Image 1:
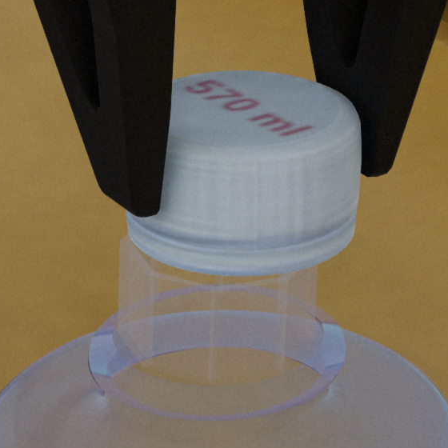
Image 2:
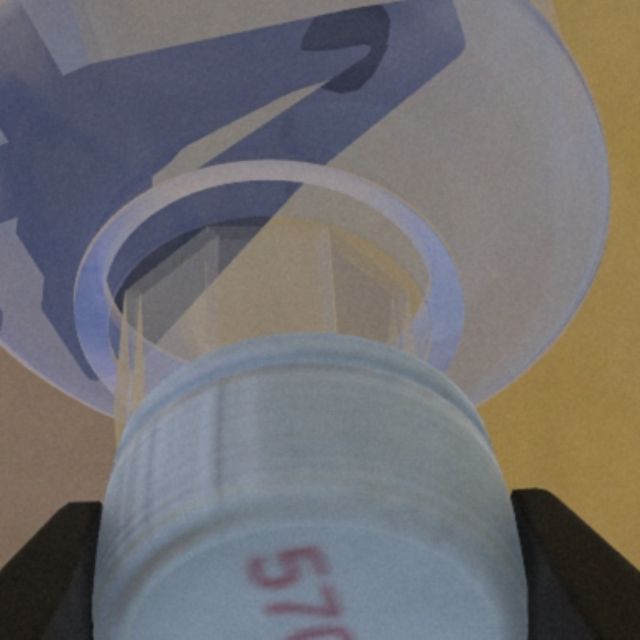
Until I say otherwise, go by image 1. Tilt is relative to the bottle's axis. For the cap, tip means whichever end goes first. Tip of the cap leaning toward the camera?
Yes

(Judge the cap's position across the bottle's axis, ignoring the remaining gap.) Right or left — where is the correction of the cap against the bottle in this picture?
Left

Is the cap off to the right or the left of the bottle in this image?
The right

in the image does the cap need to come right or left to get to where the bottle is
left
